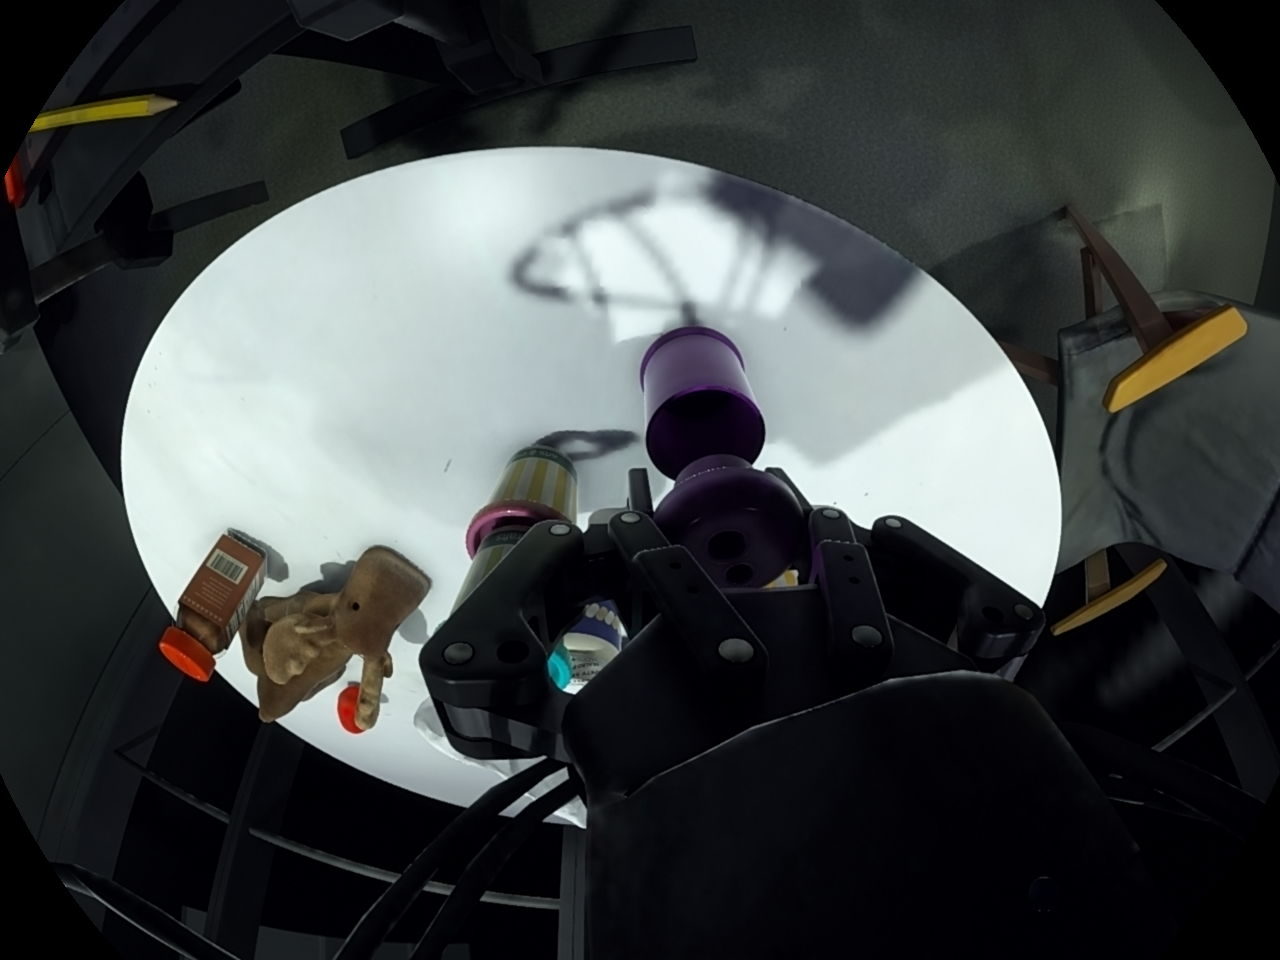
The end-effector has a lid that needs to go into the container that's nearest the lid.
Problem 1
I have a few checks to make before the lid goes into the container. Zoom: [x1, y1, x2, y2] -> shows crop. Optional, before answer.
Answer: [520, 300, 790, 570]
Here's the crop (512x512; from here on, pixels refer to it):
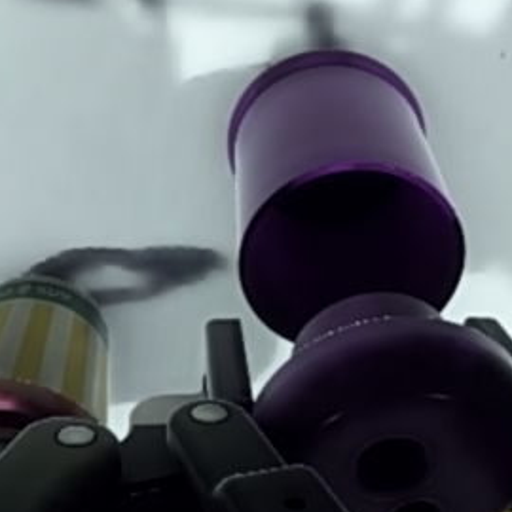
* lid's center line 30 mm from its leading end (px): [402, 489]
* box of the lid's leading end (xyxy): [288, 292, 454, 425]
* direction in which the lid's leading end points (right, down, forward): [-0.03, -0.60, 0.80]
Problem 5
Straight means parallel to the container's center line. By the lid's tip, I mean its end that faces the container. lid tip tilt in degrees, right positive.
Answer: -2
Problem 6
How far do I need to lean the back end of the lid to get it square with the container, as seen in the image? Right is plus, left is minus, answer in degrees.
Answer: -2°
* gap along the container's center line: 20.3 mm
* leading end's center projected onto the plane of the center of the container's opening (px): [359, 294]
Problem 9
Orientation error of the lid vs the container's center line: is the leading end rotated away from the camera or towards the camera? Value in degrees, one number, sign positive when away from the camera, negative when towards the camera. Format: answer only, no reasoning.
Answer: 0
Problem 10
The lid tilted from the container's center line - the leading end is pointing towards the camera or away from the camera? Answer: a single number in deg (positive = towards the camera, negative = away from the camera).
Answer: 0
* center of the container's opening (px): [353, 265]
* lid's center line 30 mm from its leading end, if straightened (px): [397, 491]
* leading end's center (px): [373, 362]
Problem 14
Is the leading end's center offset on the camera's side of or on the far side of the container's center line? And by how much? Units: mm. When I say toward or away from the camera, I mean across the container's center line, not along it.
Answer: far side, 6.8 mm
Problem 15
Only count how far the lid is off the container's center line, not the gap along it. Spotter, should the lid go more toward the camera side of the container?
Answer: Yes
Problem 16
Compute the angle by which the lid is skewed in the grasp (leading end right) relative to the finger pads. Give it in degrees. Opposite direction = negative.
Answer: 1
